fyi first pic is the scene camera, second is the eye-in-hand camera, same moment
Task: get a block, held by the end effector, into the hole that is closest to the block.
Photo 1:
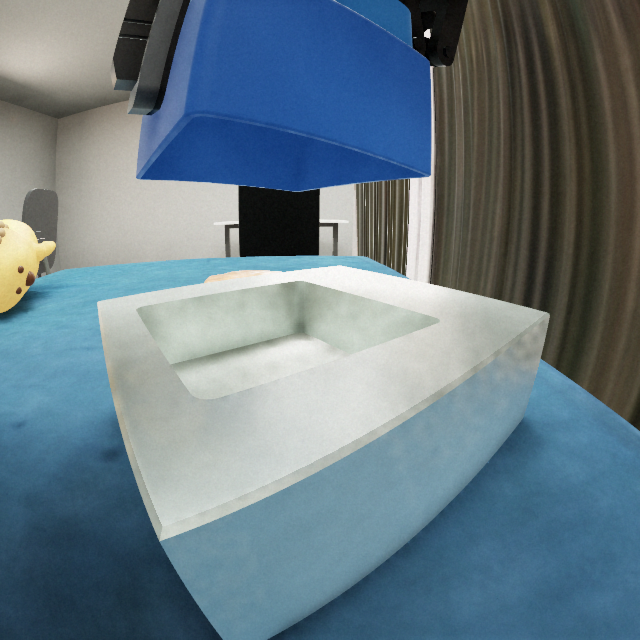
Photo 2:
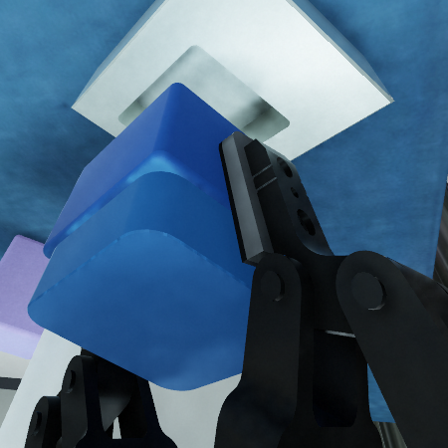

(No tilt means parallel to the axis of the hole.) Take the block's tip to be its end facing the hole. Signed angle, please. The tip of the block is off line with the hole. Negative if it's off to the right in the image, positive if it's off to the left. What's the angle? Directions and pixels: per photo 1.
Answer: 3°
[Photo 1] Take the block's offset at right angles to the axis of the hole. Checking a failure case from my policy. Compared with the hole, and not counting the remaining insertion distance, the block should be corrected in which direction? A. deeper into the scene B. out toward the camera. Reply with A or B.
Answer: B
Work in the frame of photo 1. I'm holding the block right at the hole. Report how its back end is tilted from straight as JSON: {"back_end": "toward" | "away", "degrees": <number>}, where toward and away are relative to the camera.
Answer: {"back_end": "away", "degrees": 4}
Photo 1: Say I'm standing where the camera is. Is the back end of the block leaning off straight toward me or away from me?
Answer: Away
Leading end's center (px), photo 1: [268, 168]
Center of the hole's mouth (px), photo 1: [273, 313]
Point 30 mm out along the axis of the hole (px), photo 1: [271, 202]
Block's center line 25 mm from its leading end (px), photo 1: [274, 89]
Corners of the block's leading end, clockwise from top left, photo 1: [188, 110], [436, 177], [297, 192], [134, 180]
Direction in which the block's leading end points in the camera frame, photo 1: [-0.05, 0.97, 0.23]
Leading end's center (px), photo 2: [185, 174]
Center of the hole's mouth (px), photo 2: [200, 121]
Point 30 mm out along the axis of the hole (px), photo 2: [194, 165]
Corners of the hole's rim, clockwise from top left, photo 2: [115, 119], [194, 42], [292, 123], [204, 180]
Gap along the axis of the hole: 39.9 mm
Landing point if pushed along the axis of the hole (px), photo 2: [195, 112]
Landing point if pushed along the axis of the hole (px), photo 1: [269, 306]
